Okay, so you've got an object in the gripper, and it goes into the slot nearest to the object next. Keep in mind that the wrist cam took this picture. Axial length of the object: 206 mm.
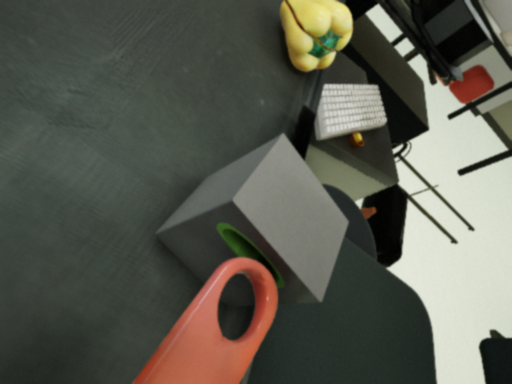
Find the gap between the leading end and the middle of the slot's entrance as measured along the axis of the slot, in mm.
3
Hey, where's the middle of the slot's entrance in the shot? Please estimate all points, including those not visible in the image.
[251, 256]
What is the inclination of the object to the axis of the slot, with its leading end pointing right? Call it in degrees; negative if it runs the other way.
1
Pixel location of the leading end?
[261, 268]
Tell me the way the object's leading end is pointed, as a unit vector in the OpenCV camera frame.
[0.45, -0.59, 0.67]
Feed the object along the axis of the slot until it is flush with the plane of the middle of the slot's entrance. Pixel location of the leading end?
[265, 260]
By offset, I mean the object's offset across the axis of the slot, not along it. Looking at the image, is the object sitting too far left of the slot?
No
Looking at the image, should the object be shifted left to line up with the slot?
Yes
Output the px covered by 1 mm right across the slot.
3.0
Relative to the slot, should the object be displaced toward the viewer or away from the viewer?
Away from the viewer
